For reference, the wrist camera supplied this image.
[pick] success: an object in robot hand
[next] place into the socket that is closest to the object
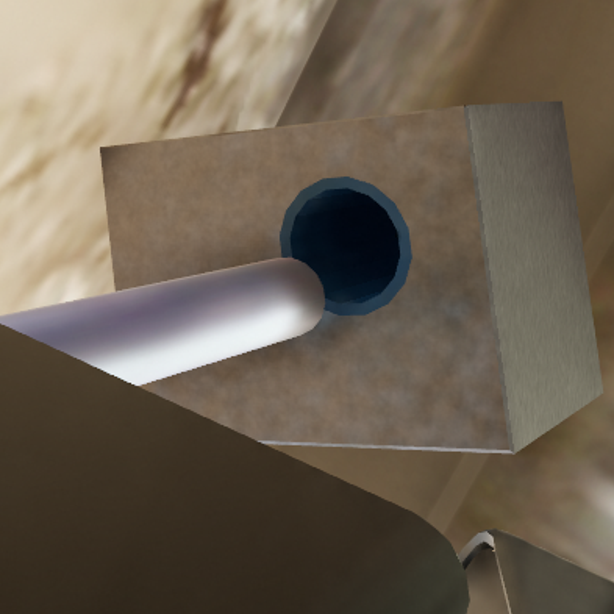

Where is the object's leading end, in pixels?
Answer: (288, 296)
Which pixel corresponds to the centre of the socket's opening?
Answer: (343, 246)
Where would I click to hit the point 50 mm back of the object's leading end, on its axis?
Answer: (98, 346)
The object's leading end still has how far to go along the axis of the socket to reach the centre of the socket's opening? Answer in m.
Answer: 0.0017 m
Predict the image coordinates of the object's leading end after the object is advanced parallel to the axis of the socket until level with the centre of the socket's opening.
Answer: (293, 294)
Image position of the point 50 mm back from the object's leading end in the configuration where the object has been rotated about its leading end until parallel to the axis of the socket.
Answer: (101, 349)
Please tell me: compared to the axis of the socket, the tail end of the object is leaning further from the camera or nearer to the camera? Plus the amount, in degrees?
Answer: 0°
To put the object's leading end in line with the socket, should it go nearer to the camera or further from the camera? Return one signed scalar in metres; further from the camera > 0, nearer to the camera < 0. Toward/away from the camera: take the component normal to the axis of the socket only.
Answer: -0.0097
